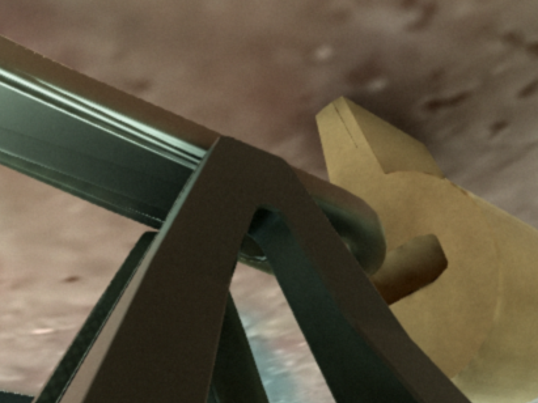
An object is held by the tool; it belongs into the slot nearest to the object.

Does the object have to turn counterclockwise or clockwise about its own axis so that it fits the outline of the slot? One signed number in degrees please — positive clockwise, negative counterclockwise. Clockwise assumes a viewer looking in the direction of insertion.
+1
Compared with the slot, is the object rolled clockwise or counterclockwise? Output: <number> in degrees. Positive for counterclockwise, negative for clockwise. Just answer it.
+1
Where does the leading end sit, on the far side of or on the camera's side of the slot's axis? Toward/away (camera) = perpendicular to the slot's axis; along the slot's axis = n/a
Camera's side
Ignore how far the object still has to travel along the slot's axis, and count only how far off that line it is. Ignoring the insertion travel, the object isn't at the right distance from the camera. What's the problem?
It's too close to the camera.
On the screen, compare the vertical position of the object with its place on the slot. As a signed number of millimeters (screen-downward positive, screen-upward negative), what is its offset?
-2 mm
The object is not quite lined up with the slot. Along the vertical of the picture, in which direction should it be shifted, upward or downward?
Downward
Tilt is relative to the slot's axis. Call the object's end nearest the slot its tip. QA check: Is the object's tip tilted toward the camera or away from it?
The tip is tilted 20° toward the camera.
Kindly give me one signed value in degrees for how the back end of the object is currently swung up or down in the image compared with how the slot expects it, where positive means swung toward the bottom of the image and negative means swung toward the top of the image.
-4°
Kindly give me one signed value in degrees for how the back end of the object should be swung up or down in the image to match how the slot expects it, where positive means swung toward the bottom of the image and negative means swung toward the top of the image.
+4°
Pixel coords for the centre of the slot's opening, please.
(391, 277)
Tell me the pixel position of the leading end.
(375, 262)
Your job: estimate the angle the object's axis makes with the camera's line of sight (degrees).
55 degrees
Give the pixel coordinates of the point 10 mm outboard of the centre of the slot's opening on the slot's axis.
(364, 268)
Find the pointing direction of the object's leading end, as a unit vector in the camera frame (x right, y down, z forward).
[0.85, 0.41, 0.33]
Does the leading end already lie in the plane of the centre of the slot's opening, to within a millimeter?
No
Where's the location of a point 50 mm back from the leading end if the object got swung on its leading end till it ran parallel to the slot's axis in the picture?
(184, 197)
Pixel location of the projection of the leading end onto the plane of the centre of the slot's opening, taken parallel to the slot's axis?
(403, 272)
